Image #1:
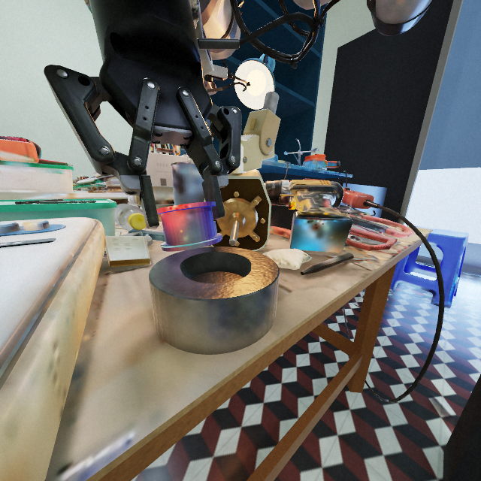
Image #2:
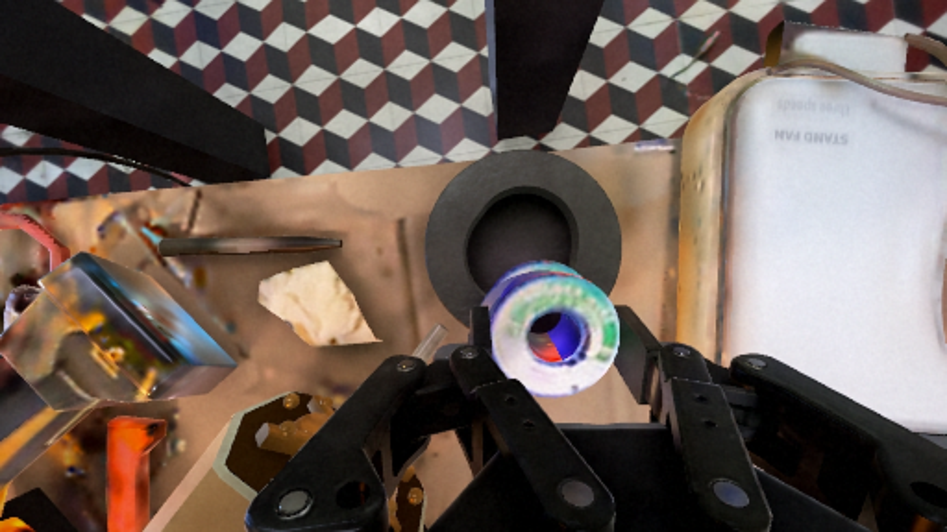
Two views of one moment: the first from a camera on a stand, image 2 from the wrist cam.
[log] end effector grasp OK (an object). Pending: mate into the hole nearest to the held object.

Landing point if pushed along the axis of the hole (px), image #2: (534,319)
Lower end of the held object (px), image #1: (193,244)
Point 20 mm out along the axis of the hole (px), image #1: (216,239)
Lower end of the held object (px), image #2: (535,321)
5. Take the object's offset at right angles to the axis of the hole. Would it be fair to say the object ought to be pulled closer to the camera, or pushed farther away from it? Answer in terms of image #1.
pulled
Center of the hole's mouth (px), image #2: (521,247)
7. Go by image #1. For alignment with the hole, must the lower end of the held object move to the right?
Yes
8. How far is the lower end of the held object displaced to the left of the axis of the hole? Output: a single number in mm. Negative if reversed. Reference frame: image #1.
19
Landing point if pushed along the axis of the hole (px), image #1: (193,252)
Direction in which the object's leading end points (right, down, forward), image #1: [0.15, 0.98, 0.15]
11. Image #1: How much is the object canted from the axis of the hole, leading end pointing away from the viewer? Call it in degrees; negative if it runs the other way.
-8
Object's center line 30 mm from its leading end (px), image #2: (548,346)
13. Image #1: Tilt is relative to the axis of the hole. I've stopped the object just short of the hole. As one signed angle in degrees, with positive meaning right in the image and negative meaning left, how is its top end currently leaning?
-9°
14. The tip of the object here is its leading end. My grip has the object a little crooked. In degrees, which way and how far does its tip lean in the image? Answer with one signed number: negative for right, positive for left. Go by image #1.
-9°
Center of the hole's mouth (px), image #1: (216,264)
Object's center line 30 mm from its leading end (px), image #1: (186,210)
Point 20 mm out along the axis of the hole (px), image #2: (524,245)
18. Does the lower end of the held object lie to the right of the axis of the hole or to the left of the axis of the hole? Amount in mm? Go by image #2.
Right, 6 mm
